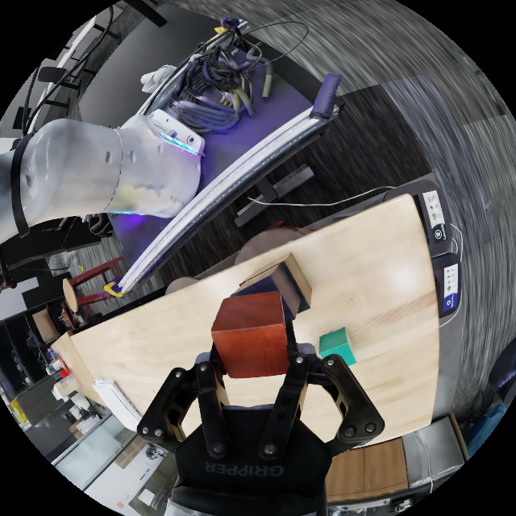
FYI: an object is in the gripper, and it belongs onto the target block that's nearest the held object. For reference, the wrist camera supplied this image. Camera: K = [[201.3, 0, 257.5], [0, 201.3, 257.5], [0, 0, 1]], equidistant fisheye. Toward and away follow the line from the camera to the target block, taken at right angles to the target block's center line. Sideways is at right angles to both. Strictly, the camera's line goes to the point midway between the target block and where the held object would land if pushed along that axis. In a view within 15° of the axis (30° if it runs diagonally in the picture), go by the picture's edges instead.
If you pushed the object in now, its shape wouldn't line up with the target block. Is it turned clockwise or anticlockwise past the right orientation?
It's turned clockwise past it.

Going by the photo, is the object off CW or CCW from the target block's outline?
It's off 21° CW.

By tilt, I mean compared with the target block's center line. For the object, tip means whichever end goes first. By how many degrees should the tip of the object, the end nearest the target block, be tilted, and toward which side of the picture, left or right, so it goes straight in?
15° to the right

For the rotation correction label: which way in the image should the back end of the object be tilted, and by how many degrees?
Left, 15°

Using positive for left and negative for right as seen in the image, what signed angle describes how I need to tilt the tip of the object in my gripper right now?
-15°

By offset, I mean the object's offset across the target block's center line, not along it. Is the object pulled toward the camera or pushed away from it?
pushed
